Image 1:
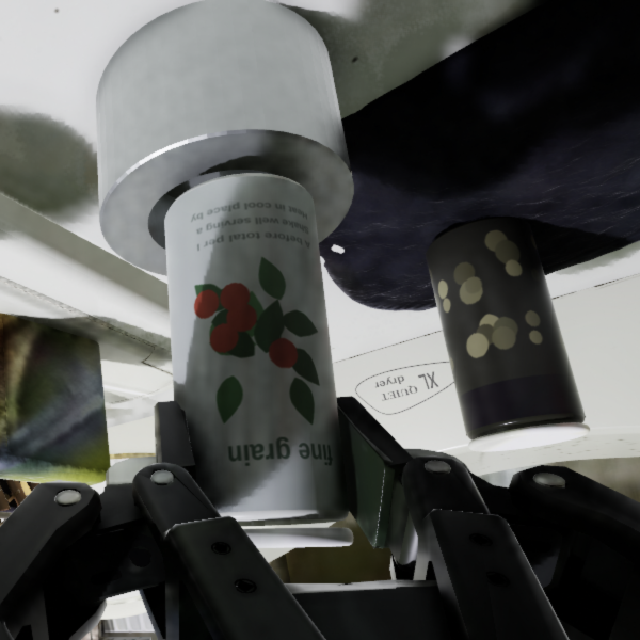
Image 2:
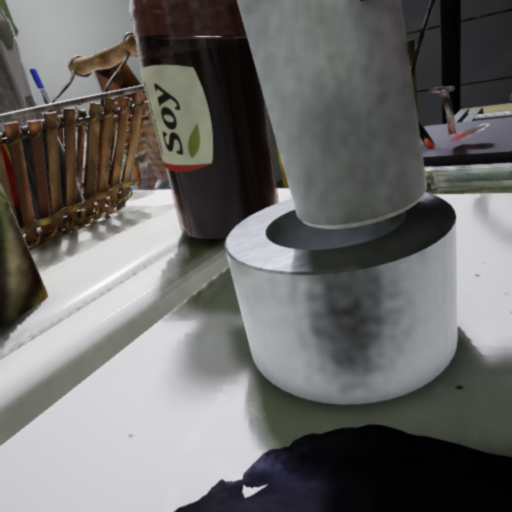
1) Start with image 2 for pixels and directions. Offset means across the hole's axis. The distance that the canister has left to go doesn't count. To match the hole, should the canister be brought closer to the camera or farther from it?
Closer

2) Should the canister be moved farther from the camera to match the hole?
No

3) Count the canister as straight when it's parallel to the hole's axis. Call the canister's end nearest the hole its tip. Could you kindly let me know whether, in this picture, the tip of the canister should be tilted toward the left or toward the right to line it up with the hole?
The tip should be tilted toward the left.

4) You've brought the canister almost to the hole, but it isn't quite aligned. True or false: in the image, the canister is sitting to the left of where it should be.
False
